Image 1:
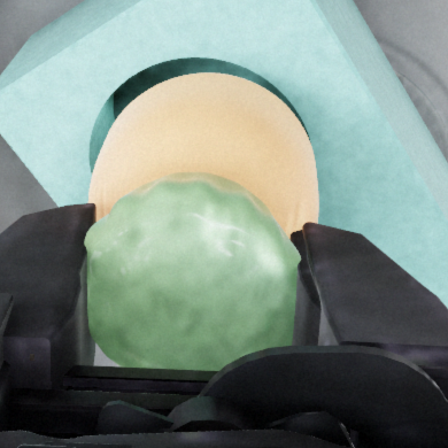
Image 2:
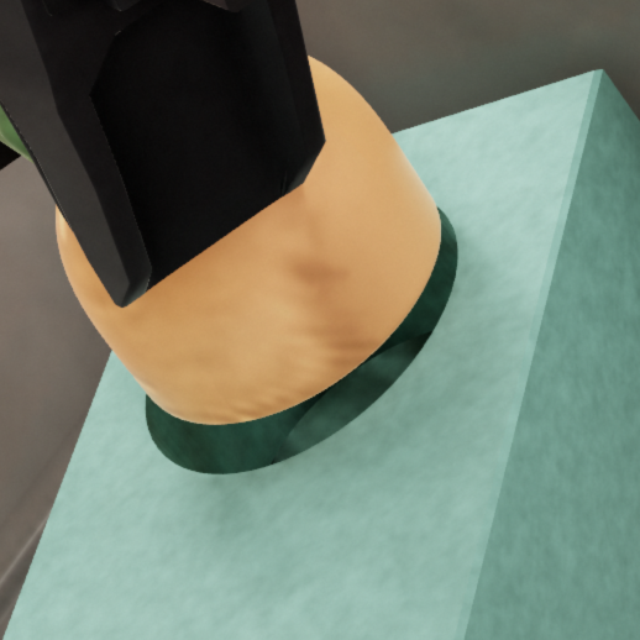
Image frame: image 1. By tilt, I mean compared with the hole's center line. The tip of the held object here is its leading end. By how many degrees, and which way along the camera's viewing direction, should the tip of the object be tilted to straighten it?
3.4° toward the camera
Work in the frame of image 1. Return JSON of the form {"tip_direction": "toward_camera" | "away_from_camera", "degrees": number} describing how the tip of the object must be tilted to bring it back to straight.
{"tip_direction": "toward_camera", "degrees": 3.4}
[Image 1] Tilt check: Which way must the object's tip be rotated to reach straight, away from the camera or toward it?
The tip must be rotated 3.4° toward the camera.
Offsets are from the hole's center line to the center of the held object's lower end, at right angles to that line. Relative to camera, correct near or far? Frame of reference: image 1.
Far
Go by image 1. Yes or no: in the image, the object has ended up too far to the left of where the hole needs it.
No
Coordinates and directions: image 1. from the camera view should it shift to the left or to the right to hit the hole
to the left
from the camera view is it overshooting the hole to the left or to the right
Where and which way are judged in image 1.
to the right
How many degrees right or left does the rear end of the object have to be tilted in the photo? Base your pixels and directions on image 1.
1.6° left.
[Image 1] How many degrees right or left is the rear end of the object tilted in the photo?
1.6° right.
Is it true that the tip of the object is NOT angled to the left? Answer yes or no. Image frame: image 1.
no
